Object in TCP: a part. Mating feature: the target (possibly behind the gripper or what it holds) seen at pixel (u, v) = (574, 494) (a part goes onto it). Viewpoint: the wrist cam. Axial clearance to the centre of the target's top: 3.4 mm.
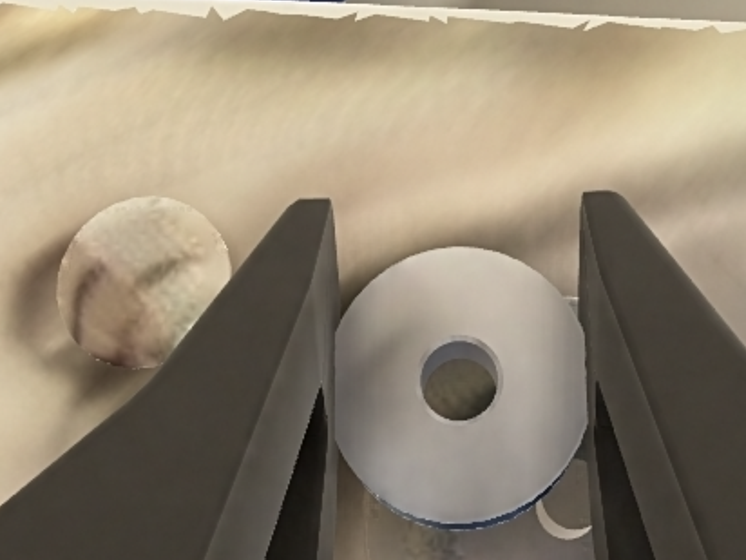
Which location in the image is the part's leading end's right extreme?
(586, 396)
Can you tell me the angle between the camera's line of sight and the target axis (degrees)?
6°
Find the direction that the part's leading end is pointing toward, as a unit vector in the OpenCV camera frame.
[-0.02, 0.41, 0.91]
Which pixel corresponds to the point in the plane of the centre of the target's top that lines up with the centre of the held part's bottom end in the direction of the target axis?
(461, 401)
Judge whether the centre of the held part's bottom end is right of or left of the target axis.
left
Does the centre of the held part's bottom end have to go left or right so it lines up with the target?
right
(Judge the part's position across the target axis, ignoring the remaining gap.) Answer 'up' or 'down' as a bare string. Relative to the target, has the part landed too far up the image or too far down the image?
up
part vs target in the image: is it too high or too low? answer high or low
high
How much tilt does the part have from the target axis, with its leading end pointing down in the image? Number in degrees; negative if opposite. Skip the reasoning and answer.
0
